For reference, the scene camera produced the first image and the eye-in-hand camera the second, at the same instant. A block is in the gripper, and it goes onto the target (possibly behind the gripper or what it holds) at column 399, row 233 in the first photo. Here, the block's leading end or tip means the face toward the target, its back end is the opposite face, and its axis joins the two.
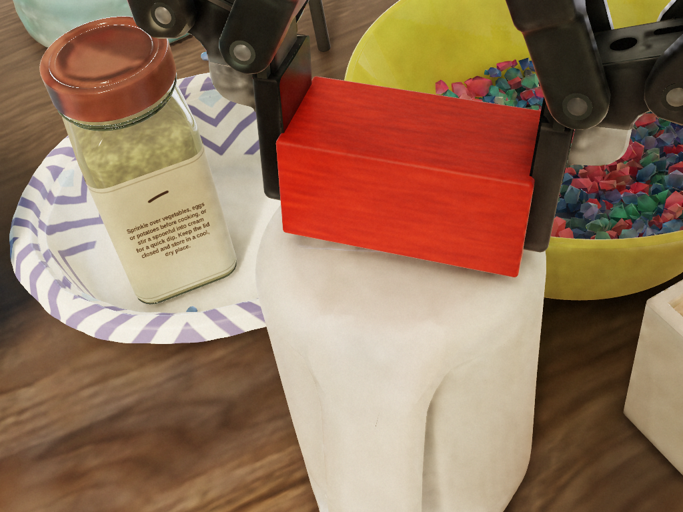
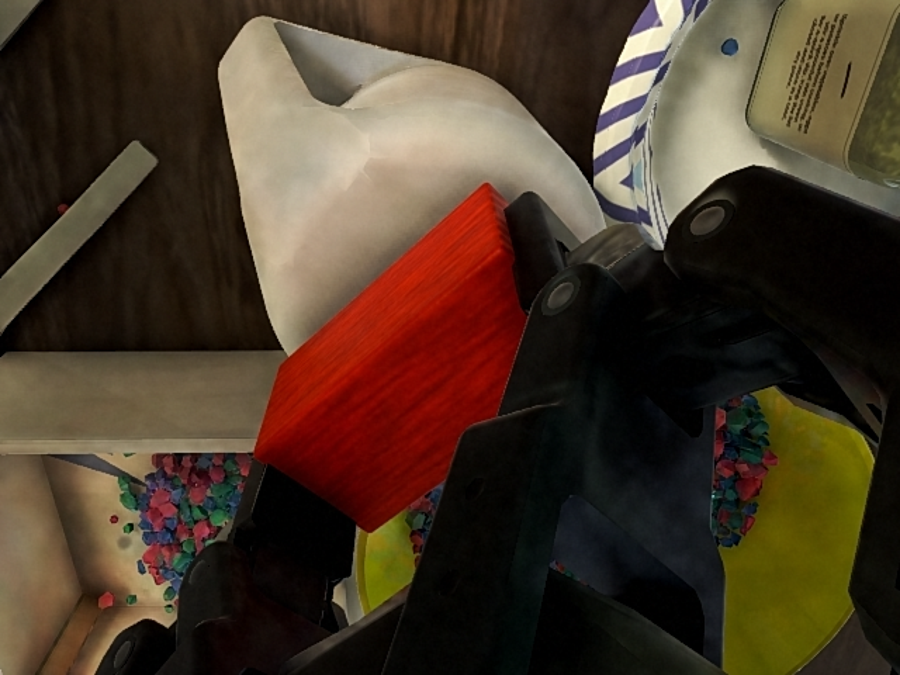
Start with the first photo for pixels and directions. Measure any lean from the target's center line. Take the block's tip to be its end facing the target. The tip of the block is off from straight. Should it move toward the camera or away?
away

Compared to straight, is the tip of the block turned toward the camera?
Yes

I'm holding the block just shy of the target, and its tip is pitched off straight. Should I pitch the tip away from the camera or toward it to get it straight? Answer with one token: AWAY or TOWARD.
AWAY

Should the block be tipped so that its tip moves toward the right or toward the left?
Its tip should move toward the right.

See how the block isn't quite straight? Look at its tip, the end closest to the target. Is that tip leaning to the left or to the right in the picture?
Left

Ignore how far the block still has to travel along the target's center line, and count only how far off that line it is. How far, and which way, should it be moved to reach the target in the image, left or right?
3 mm left

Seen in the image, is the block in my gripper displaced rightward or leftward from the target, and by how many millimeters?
Rightward, 3 mm
